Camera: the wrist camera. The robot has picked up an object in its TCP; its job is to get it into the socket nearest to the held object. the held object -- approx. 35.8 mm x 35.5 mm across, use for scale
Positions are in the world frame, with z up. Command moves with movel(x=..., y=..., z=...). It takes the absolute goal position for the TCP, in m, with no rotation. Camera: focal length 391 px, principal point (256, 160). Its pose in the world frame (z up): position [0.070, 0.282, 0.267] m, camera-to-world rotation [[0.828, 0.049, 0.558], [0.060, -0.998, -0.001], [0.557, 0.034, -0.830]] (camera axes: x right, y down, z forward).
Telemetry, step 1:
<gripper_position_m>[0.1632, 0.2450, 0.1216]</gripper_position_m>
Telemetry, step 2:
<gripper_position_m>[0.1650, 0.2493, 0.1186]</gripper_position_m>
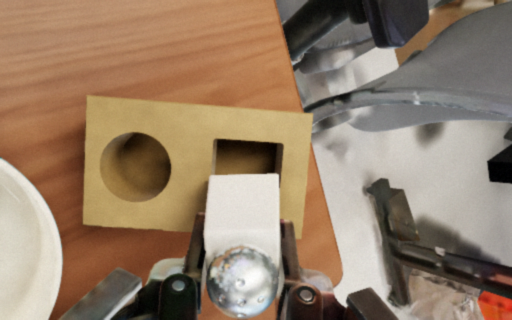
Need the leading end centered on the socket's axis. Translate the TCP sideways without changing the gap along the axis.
movel(x=0.1640, y=0.2647, z=0.1200)
